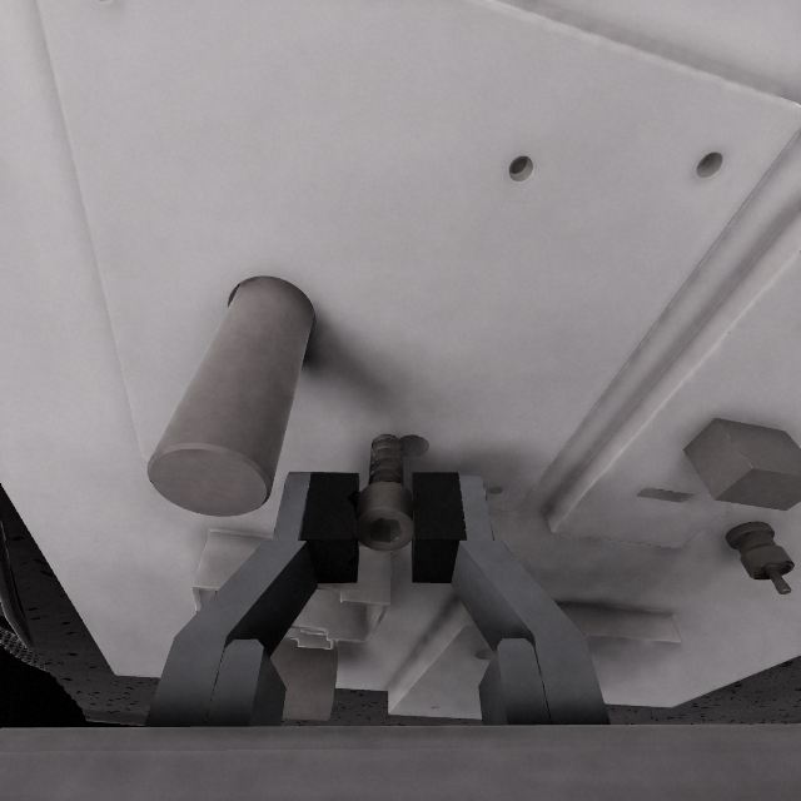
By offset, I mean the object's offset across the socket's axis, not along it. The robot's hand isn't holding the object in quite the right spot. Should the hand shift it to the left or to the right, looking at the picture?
It should shift it to the right.

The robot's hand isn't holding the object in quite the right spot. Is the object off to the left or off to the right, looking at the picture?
It's off to the left.

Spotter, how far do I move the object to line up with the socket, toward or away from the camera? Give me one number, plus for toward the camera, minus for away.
-2.3 mm

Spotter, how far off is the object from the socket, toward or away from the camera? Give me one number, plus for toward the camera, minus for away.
+2.3 mm

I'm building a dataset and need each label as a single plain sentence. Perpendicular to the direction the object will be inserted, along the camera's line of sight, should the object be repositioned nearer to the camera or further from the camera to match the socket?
It should be repositioned further from the camera.

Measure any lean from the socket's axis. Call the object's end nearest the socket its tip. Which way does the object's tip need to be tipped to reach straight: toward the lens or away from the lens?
Toward the lens, by 12°.

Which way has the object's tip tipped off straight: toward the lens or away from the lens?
Away from the lens, by 12°.

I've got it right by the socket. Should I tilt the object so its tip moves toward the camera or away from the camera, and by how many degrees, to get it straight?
Tip toward the camera, 12°
